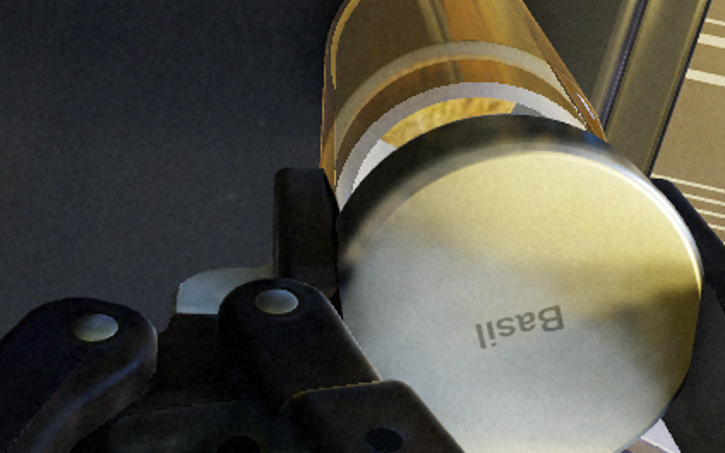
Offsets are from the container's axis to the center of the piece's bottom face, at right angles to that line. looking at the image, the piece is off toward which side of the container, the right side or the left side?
the right side
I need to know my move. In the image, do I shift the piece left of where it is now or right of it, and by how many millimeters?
Left of it, 0.7 mm
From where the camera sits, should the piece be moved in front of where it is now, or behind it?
in front
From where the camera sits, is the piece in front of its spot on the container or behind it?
behind
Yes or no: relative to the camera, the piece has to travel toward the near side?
Yes
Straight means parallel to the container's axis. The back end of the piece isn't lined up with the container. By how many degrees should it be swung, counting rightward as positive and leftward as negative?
-5°
